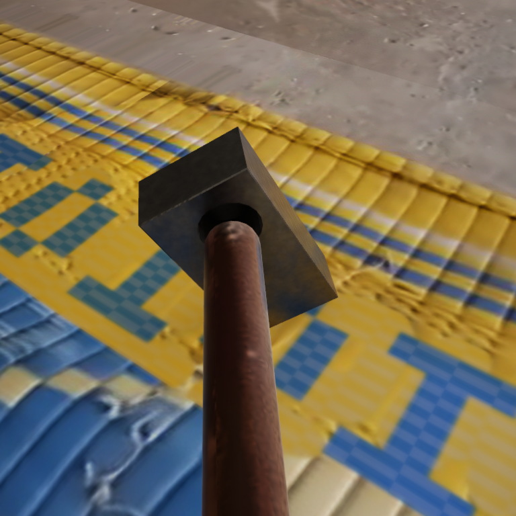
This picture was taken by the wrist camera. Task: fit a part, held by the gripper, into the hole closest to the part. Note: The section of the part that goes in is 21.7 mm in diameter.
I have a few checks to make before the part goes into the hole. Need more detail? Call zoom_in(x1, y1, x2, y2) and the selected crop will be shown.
zoom_in(40, 110, 350, 420)
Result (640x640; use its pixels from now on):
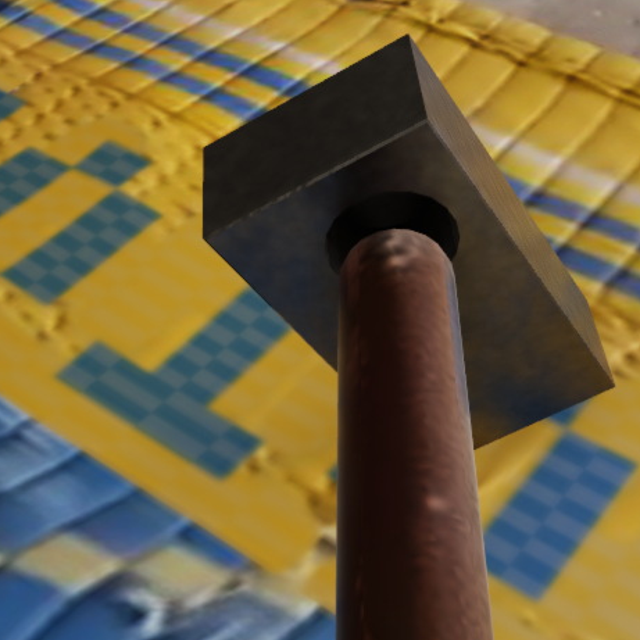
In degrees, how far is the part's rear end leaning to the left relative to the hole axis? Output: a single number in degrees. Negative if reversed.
4.2
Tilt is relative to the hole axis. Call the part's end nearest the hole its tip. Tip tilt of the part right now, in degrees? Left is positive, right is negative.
-4.2°
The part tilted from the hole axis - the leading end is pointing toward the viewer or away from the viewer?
away
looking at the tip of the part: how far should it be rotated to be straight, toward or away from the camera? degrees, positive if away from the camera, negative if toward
-4.3°
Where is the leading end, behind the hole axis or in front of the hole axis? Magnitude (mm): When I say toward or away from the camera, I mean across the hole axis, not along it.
4.7 mm behind
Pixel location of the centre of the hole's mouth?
(392, 244)
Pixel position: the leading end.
(396, 270)
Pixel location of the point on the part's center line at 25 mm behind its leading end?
(400, 360)
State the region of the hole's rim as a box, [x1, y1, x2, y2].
[325, 191, 458, 292]
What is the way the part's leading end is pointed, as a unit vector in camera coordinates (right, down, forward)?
[-0.07, -0.66, 0.75]
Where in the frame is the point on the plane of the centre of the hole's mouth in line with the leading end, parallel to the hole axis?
(394, 262)
